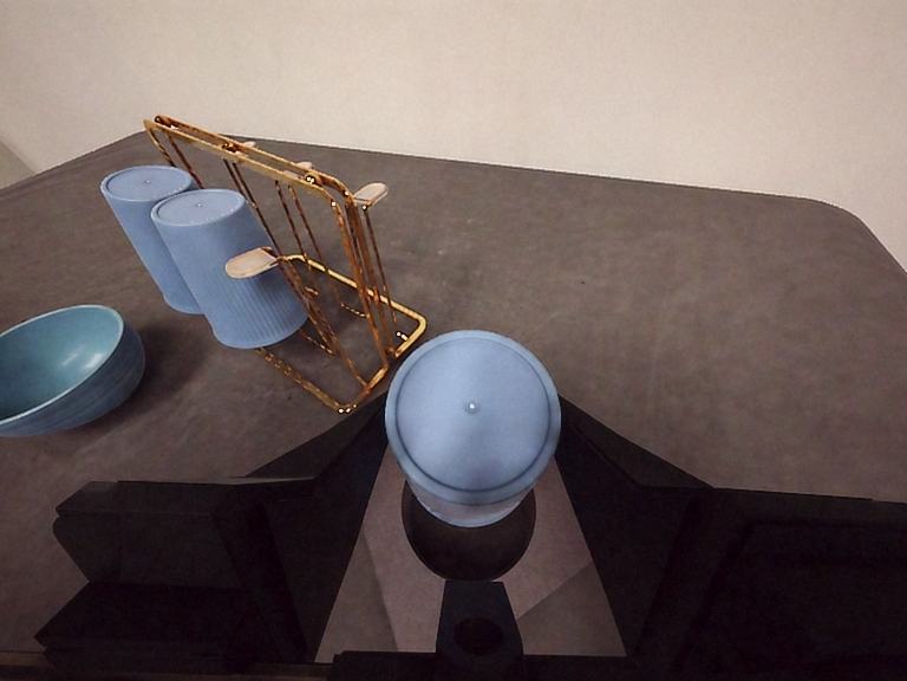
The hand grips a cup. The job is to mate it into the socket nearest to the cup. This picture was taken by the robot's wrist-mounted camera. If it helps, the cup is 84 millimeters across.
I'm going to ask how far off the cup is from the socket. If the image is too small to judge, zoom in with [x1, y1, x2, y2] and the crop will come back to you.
[260, 221, 720, 681]
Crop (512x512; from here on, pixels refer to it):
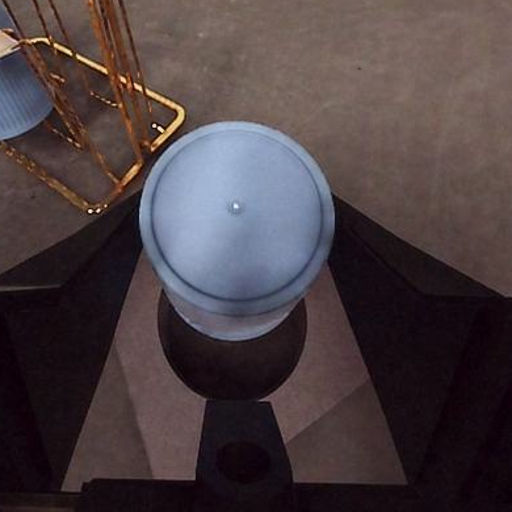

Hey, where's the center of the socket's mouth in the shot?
(231, 308)

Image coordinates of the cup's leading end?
(232, 254)

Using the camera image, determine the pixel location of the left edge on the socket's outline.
(157, 309)

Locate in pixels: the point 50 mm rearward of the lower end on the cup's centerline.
(233, 240)

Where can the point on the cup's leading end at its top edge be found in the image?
(230, 184)

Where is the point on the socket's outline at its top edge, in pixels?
(229, 235)

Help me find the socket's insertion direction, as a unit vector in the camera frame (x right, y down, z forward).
[0.02, 0.61, 0.80]

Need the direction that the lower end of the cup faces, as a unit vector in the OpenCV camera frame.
[0.04, 0.45, 0.89]

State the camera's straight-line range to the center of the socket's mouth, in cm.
21.6 cm

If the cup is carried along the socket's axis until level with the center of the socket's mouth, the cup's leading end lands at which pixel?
(231, 263)

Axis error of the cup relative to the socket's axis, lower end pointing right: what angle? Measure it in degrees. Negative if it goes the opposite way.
1.0

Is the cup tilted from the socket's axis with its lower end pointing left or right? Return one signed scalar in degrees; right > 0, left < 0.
1.0

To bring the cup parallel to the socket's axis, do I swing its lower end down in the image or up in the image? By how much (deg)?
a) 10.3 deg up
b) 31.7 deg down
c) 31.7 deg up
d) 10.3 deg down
d

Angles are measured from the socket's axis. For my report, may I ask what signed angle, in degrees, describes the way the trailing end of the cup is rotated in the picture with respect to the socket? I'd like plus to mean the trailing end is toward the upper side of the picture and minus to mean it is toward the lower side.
-10.3°

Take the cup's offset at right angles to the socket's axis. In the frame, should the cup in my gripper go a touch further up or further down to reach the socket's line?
down

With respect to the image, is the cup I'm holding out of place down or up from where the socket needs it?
up
